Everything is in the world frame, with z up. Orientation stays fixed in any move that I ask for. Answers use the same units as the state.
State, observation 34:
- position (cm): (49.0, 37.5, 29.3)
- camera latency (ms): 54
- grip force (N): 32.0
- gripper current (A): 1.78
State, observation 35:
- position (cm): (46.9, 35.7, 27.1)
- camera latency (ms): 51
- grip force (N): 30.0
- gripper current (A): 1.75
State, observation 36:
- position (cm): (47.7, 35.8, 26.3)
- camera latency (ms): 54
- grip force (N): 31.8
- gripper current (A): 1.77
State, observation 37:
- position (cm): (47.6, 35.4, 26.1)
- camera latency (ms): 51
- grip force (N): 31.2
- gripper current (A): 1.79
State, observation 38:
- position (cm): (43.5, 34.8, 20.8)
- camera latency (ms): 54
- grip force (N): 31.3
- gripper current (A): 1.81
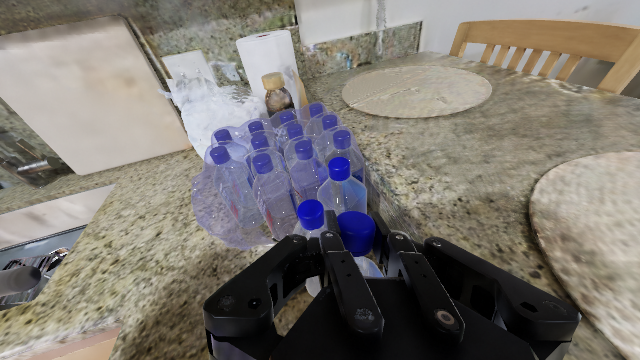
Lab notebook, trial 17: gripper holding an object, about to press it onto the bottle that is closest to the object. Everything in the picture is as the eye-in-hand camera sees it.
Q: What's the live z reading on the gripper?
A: 20.8
